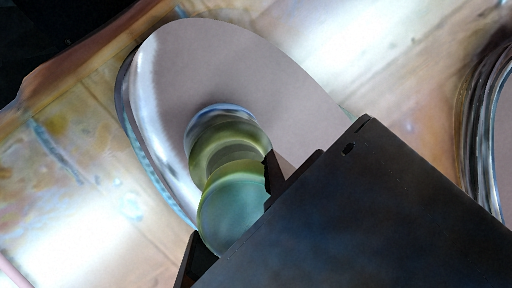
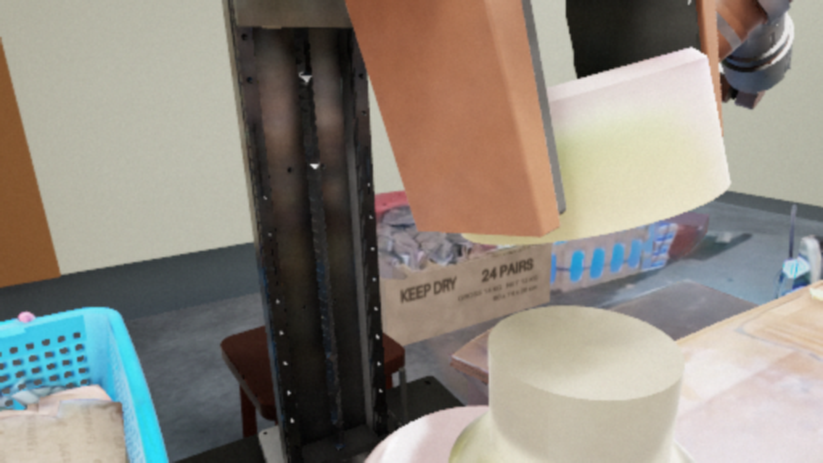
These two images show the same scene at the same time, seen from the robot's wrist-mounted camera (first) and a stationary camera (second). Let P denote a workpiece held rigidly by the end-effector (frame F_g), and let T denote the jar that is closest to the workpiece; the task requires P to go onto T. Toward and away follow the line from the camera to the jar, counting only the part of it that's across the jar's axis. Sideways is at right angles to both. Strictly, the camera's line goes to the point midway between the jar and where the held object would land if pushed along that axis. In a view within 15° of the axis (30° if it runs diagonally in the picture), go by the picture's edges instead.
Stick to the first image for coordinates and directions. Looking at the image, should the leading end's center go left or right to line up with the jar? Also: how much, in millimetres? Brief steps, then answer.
Leading end at (249, 203), jar at (240, 181)
Gap along the axis ≈ 29.6 mm
Pushed straight on, it lands at (238, 179)
Its miss has a component of 1.0 px left
Scale that way ≈ 1.73 px/mm
Offset = 1.0 / 1.73 = 0.6 mm
Answer: right, 0.6 mm
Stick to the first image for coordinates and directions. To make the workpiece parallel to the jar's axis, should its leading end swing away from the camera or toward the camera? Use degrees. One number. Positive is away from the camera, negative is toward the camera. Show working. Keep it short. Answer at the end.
Leading end at (249, 203)
20 mm back along its center line: (247, 221)
If it were straight, that would be at (257, 223)
The difference has a component of 5.2 px toward the camera
At about 1.84 px/mm, that's 5.2 / 1.84 = 2.8 mm
Its back end leans asin(2.8 / 20) = 8° that way, so its leading end points away from the camera
Answer: -8
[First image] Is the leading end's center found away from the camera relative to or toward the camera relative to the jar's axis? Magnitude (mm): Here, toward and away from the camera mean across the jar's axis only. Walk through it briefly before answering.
The first image: leading end at (249, 203), jar at (240, 181)
The second image: leading end at (582, 203), jar at (581, 345)
Let g be the gap along the axis, d the offset away from the first image's camera, and s the offset to the right in the first image
s ≈ -0.6 mm
In the first image it looks 11.5 mm out along the axis: 0.46 g + 0.89 d = 11.5
In the second image it looks 26.7 mm out along the axis: 0.88 g - 0.4 d + 0.26 s = 26.7
Solving: g = 29.5 mm, d = -2.3 mm
Answer: toward, 2.3 mm
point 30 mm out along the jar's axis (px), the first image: (251, 206)
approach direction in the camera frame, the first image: [-0.22, -0.33, 0.92]
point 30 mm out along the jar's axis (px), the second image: (591, 203)
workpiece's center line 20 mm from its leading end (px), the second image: (561, 101)
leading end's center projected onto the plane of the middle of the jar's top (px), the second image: (573, 340)
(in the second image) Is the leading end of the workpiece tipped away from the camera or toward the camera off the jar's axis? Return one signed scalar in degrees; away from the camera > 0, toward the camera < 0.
0
